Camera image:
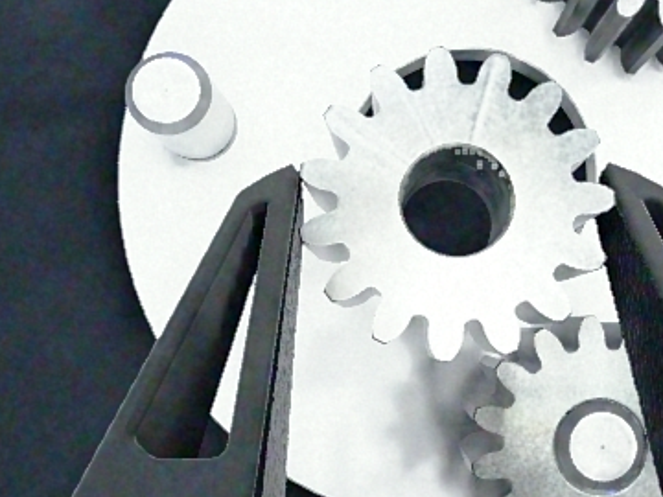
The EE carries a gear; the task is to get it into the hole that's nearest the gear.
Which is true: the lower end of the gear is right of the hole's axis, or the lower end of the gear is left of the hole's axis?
Left
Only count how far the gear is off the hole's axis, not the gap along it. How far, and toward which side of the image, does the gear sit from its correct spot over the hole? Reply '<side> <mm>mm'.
left 6.6mm
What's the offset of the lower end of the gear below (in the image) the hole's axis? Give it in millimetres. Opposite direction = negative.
+14.2
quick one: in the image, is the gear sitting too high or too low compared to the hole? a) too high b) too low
b
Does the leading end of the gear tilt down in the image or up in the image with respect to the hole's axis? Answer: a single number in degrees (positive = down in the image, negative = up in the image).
+0.6
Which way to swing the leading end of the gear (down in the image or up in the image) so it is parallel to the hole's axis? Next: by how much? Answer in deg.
Up, 0.6°
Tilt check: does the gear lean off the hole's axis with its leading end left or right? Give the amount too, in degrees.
Right, 0.3°
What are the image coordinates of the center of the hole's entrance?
x=470, y=170
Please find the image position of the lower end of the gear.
x=445, y=225
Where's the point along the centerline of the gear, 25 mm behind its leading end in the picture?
x=456, y=201
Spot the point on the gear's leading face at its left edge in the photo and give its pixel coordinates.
x=315, y=224
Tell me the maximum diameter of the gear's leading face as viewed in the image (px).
257 px
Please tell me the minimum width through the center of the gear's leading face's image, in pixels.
253 px
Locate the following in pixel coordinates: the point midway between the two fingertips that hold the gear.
x=451, y=182
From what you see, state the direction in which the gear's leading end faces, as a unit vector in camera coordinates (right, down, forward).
[-0.05, 0.12, 0.99]
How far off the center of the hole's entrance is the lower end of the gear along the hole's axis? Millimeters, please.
Can't tell exactly when looking along the axis: roughly 14 to 31 mm. A look from the side would settle it.
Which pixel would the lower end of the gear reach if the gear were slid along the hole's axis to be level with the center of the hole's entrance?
x=437, y=241
